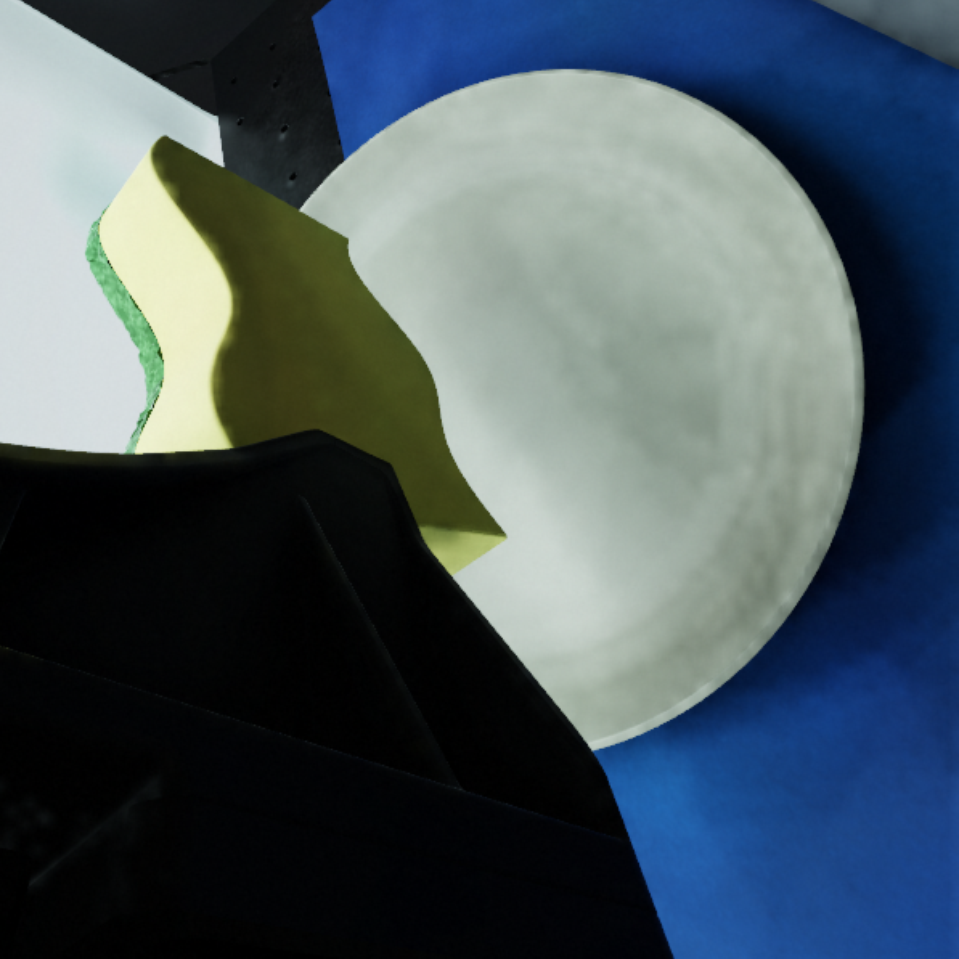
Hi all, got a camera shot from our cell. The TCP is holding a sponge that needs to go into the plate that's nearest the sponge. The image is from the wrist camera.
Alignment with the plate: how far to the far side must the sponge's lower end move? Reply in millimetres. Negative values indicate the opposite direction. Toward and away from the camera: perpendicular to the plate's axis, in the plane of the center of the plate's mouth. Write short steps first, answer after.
Leading end at (390, 397), plate at (442, 381)
Gap along the axis ≈ 25.9 mm
Pushed straight in, it lands at (439, 414)
Its miss has a component of 8.8 px to the near side
Scale that way ≈ 2.87 px/mm
Offset = 8.8 / 2.87 = 3.1 mm
So: 3.1
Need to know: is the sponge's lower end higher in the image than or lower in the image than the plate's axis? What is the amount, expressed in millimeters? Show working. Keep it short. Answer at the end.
Leading end at (390, 397), plate at (442, 381)
Gap along the axis ≈ 25.9 mm
Pushed straight in, it lands at (439, 414)
Its miss has a component of 31.9 px toward the bottom of the picture
Scale that way ≈ 3.36 px/mm
Offset = 31.9 / 3.36 = 9.5 mm
So: Lower, 9.5 mm
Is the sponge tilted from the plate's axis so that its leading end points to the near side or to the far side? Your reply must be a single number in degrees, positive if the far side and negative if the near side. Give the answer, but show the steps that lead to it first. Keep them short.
If it were straight, the sponge would be seen about 36° from end-on
It's seen about 43° from end-on
Its tail end leans 43 - 36 = 7° to the far side, so its leading end points to the near side
So: -7
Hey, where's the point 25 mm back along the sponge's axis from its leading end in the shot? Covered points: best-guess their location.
(323, 373)
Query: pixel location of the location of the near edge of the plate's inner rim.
(825, 519)
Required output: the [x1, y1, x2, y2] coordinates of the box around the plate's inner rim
[222, 79, 847, 748]
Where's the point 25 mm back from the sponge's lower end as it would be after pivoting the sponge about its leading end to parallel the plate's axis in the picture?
(331, 376)
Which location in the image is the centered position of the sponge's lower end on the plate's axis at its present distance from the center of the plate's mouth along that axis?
(394, 360)
